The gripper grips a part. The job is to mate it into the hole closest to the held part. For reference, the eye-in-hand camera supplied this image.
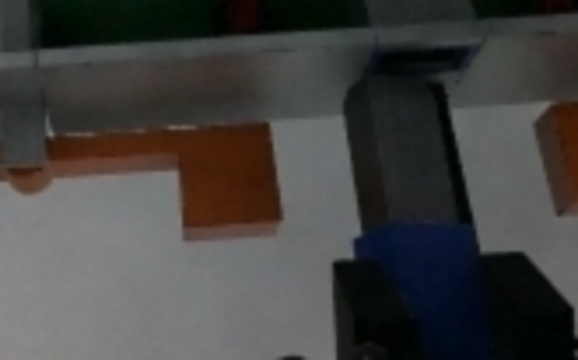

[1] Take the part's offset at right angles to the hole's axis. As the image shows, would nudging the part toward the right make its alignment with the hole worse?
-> No
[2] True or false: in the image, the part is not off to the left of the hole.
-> False
